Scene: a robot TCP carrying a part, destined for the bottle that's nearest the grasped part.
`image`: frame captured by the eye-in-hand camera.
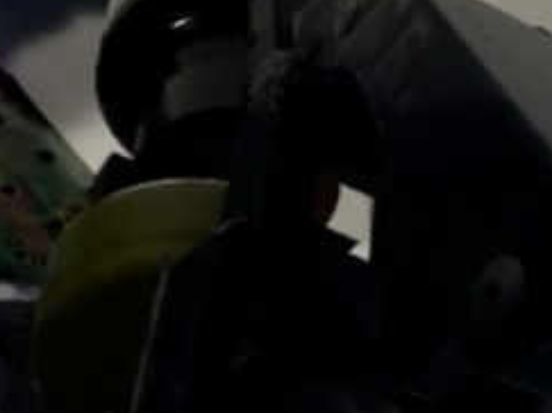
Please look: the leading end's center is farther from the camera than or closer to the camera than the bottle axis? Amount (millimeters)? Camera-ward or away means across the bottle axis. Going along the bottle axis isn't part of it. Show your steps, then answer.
Leading end at [195, 288], bottle at [234, 188]
Gap along the axis ≈ 24.8 mm
Pushed straight on, it lands at [204, 162]
Its miss has a component of 23.8 px closer to the camera
Scale that way ≈ 4.88 px/mm
Offset = 23.8 / 4.88 = 4.9 mm
Final answer: Closer, 4.9 mm
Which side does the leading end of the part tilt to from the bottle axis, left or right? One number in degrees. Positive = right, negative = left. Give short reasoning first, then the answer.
Leading end at [195, 288]
10 mm back along its center line: [192, 350]
If it were straight, that would be at [190, 350]
The difference has a component of 1.8 px right
At about 7.97 px/mm, that's 1.8 / 7.97 = 0.2 mm
Its rear end leans asin(0.2 / 10) = 1° that way, so its leading end points left
Final answer: -1
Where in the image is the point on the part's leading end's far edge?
[190, 383]
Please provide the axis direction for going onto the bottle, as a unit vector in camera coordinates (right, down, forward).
[0.06, -0.54, 0.84]
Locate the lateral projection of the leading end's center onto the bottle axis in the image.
[229, 315]
